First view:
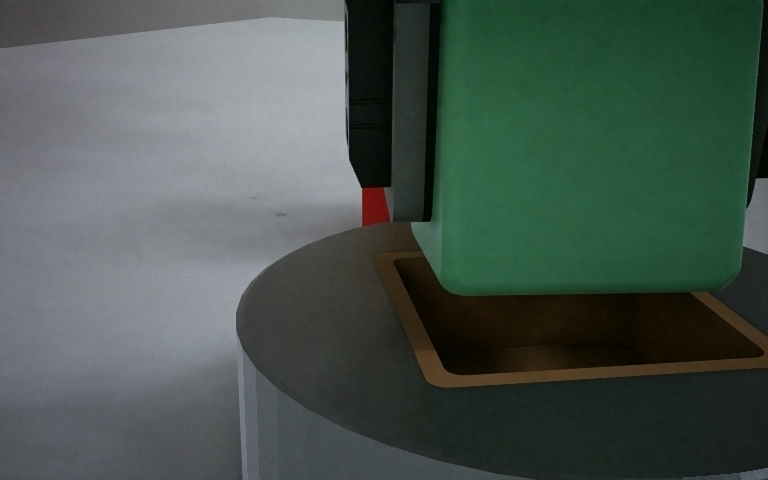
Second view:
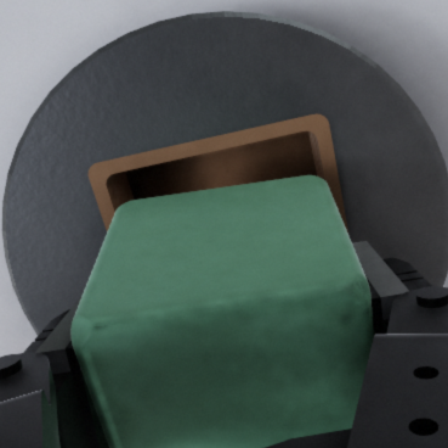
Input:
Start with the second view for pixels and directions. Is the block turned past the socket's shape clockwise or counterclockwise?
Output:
clockwise
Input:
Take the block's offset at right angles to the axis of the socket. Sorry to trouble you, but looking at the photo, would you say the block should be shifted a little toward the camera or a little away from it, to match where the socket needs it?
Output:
toward
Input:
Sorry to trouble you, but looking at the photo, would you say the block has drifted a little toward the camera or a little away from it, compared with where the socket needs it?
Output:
away
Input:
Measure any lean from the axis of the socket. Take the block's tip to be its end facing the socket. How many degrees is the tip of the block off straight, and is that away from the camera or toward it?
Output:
7°, toward the camera
